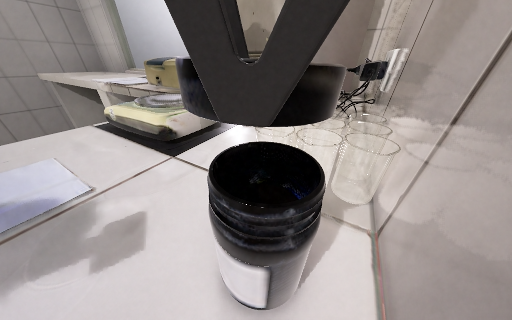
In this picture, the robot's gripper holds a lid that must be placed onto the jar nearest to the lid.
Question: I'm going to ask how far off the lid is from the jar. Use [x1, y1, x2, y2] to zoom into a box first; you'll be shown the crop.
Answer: [160, 80, 400, 320]
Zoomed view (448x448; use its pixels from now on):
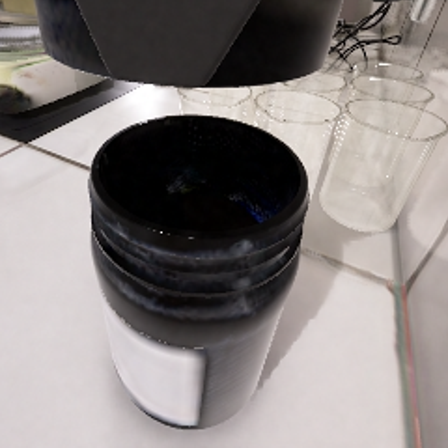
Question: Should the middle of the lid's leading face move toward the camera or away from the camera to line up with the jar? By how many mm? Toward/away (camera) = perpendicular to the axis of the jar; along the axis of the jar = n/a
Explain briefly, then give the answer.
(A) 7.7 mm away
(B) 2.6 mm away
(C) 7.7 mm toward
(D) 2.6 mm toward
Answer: Leading end at (184, 43), jar at (197, 157)
Gap along the axis ≈ 28.4 mm
Pushed straight on, it lands at (181, 143)
Its miss has a component of 14.1 px away from the camera
Scale that way ≈ 1.83 px/mm
Offset = 14.1 / 1.83 = 7.7 mm
Final answer: C
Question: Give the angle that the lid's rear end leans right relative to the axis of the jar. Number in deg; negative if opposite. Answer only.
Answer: 2
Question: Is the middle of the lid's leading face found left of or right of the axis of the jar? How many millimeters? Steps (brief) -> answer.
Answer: Leading end at (184, 43), jar at (197, 157)
Gap along the axis ≈ 28.4 mm
Pushed straight on, it lands at (181, 143)
Its miss has a component of 16.6 px left
Scale that way ≈ 3.51 px/mm
Offset = 16.6 / 3.51 = 4.7 mm
Final answer: Left, 4.7 mm
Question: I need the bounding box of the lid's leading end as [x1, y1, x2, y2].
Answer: [43, 22, 324, 89]
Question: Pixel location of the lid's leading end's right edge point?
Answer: (316, 50)
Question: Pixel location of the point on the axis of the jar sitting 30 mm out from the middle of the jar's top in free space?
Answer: (204, 44)
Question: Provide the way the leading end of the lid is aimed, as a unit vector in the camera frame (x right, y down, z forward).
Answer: [-0.04, 0.86, 0.52]
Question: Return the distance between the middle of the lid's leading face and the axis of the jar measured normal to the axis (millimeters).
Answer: 9.0 mm
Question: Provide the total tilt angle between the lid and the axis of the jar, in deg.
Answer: 2°
